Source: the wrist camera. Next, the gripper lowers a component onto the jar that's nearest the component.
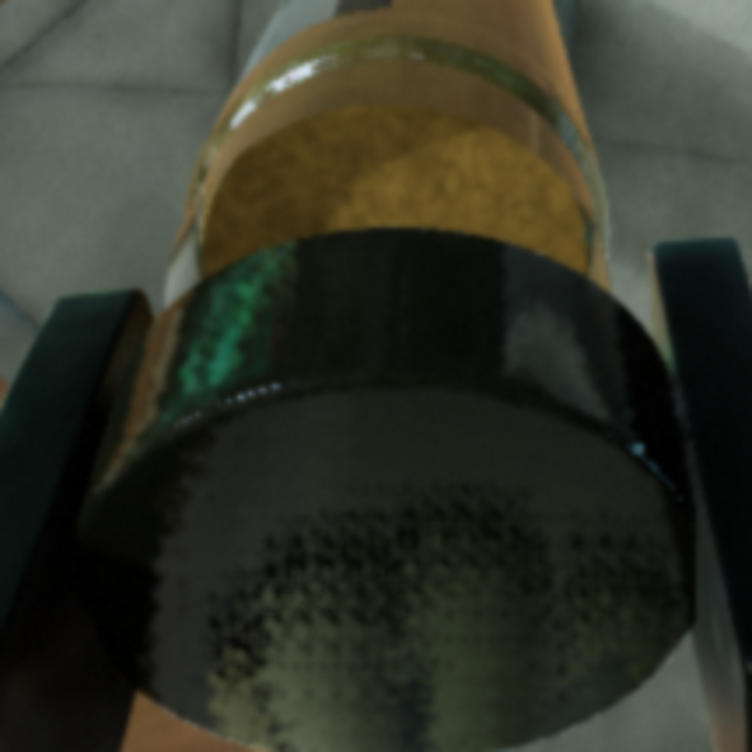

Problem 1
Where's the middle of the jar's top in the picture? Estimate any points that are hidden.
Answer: [395, 263]

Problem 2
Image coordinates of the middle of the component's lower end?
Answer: [400, 436]

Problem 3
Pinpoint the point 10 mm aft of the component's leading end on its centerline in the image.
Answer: [395, 553]

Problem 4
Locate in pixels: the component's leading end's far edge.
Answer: [383, 604]

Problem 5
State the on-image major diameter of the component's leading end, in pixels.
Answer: 560 px

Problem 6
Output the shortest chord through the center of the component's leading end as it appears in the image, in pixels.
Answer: 378 px

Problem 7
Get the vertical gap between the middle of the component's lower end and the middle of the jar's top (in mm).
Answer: 21.8 mm

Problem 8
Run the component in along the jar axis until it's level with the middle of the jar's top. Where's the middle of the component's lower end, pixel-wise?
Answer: [410, 292]

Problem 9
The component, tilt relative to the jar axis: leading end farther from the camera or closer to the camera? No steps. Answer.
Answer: closer

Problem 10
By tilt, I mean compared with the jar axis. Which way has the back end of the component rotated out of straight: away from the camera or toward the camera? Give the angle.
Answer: Away from the camera, 14°

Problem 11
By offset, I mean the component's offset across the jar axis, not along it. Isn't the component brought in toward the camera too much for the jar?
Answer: No

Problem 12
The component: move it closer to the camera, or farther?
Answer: Closer
